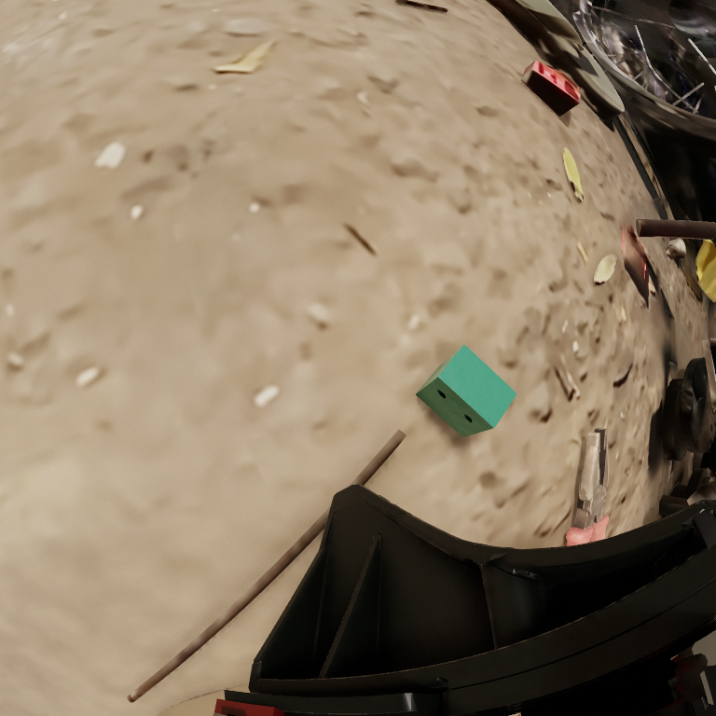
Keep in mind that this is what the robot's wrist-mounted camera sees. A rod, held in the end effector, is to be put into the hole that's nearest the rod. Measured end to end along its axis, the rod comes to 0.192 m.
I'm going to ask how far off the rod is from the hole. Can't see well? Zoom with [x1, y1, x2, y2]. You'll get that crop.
[320, 360, 480, 520]
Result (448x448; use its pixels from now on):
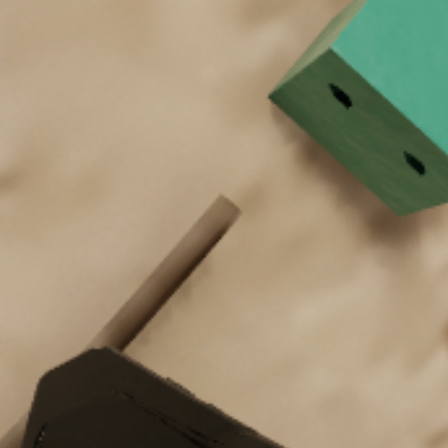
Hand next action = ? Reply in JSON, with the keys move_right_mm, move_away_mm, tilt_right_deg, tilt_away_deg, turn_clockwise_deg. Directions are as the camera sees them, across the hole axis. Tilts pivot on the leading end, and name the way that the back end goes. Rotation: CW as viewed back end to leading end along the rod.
{"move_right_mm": 1.7, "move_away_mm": 0.0, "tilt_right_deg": 0, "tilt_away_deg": -5, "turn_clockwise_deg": 0}
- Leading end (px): (233, 205)
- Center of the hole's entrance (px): (340, 95)
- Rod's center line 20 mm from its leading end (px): (140, 312)
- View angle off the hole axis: 66 degrees
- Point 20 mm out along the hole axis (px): (258, 194)
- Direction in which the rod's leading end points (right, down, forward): [0.66, -0.70, 0.25]
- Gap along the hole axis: 24 mm
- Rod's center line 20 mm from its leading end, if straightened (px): (141, 311)
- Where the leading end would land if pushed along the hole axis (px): (331, 88)
